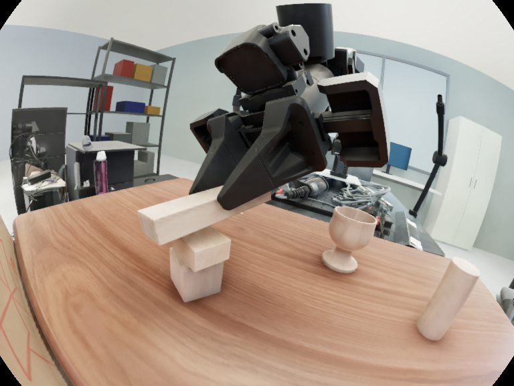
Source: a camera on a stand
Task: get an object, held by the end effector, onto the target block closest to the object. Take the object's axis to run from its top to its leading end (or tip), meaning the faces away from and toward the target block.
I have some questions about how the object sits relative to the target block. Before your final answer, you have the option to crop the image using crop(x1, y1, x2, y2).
crop(120, 140, 350, 370)
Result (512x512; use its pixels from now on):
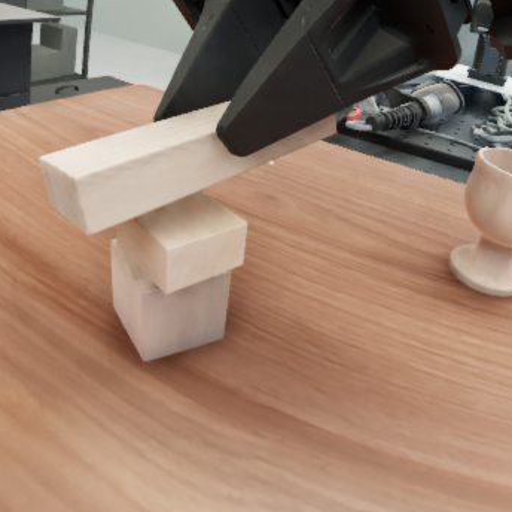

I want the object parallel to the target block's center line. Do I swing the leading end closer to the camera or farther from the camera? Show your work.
If it were straight, the object would be seen about 66° from end-on
It's seen about 72° from end-on
Its top leans 72 - 66 = 6° farther from the camera, so its leading end points closer to the camera
Final answer: farther

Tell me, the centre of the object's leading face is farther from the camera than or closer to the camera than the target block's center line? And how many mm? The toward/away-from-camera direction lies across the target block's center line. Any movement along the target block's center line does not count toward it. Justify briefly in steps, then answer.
Leading end at (206, 167), target block at (180, 211)
Gap along the axis ≈ 11.4 mm
Pushed straight on, it lands at (202, 201)
Its miss has a component of 11.8 px farther from the camera
Scale that way ≈ 1.59 px/mm
Offset = 11.8 / 1.59 = 7.4 mm
Final answer: farther, 7.4 mm

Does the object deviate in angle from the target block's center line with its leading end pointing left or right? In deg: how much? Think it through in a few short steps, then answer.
Leading end at (206, 167)
10 mm back along its center line: (200, 135)
If it were straight, that would be at (209, 136)
The difference has a component of 8.9 px left
At about 3.42 px/mm, that's 8.9 / 3.42 = 2.6 mm
Its top leans asin(2.6 / 10) = 15° that way, so its leading end points right
Final answer: right, 15°
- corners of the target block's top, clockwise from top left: (113, 198), (192, 182), (250, 222), (165, 249)
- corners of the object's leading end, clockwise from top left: (50, 206), (277, 125), (337, 133), (88, 237)
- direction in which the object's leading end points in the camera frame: [0.10, 0.97, 0.23]
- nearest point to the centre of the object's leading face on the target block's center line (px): (183, 176)
